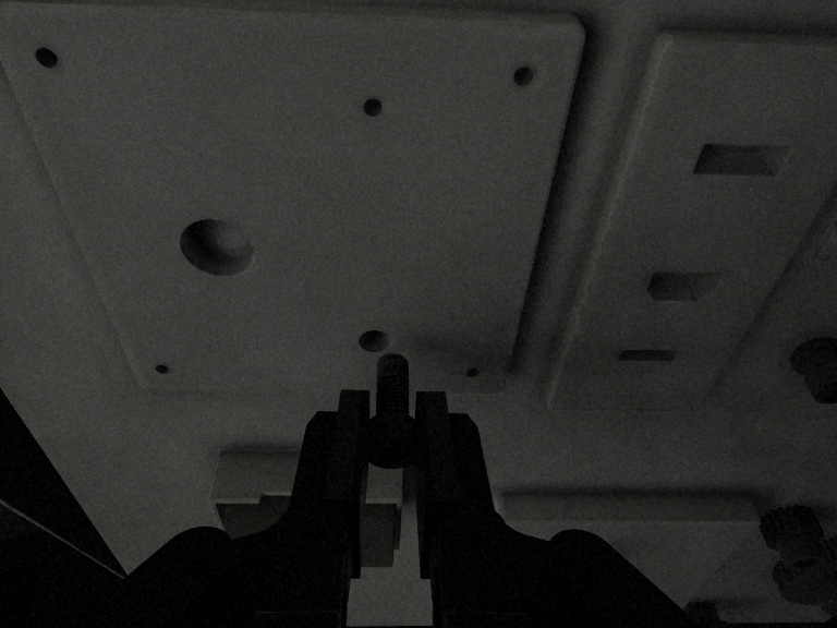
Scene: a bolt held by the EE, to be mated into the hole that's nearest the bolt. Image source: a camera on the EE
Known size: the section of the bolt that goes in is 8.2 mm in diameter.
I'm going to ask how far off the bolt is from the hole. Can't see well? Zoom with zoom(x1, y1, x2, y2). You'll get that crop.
zoom(270, 270, 500, 500)
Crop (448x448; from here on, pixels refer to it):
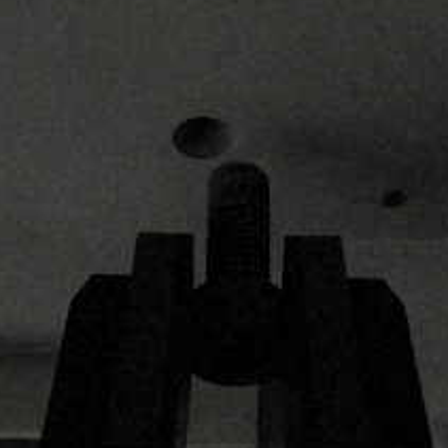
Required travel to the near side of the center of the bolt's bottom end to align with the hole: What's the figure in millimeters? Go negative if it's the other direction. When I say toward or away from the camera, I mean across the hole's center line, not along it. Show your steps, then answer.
Leading end at (239, 179), hole at (204, 139)
Gap along the axis ≈ 10.5 mm
Pushed straight in, it lands at (239, 123)
Its miss has a component of 16.4 px to the near side
Scale that way ≈ 4.77 px/mm
Offset = 16.4 / 4.77 = 3.4 mm
=> -3.4
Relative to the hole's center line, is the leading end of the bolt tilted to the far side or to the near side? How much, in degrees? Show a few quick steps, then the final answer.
If it were straight, the bolt would be seen about 49° from end-on
It's seen about 50° from end-on
Its tail end leans 50 - 49 = 1° to the far side, so its leading end points to the near side
=> Near side, 1°
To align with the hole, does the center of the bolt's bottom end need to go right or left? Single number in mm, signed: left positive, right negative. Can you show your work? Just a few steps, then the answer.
Leading end at (239, 179), hole at (204, 139)
Gap along the axis ≈ 10.5 mm
Pushed straight in, it lands at (239, 123)
Its miss has a component of 34.9 px right
Scale that way ≈ 7.01 px/mm
Offset = 34.9 / 7.01 = 5.0 mm
=> 5.0
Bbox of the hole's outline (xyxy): [173, 118, 235, 159]
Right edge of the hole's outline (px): (235, 139)
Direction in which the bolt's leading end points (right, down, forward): [-0.02, -0.71, 0.71]
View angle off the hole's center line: 48°
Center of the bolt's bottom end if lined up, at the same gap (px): (202, 195)
